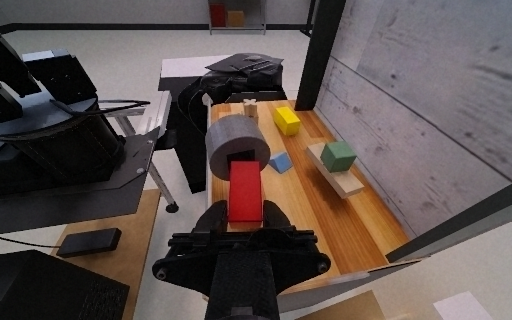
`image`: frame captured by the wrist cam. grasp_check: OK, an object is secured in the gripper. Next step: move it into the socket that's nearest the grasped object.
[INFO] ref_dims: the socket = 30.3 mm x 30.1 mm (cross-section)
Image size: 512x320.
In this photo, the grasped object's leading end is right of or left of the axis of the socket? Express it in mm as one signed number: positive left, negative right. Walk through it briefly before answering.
Leading end at [245, 167], socket at [241, 161]
Gap along the axis ≈ 6.9 mm
Pushed straight in, it lands at [244, 163]
Its miss has a component of 1.8 px right
Scale that way ≈ 0.91 px/mm
Offset = 1.8 / 0.91 = 2.0 mm
Answer: -2.0
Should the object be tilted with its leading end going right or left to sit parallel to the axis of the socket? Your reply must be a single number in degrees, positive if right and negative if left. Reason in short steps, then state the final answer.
Leading end at [245, 167]
50 mm back along its center line: [245, 214]
If it were straight, that would be at [259, 207]
The difference has a component of 16.0 px left
At about 1.1 px/mm, that's 16.0 / 1.1 = 14.5 mm
Its tail end leans asin(14.5 / 50) = 17° that way, so its leading end points right
Answer: -17
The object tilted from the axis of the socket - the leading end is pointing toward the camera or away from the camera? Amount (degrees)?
toward, 9°
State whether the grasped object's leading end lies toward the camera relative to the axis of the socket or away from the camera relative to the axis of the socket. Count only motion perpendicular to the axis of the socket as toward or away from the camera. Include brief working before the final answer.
Leading end at [245, 167], socket at [241, 161]
Gap along the axis ≈ 6.9 mm
Pushed straight in, it lands at [244, 163]
Its miss has a component of 2.3 px away from the camera
Scale that way ≈ 0.61 px/mm
Offset = 2.3 / 0.61 = 3.8 mm
Answer: away
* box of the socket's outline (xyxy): [226, 148, 254, 173]
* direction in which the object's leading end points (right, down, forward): [-0.03, -0.85, 0.53]
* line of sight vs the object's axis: 61°
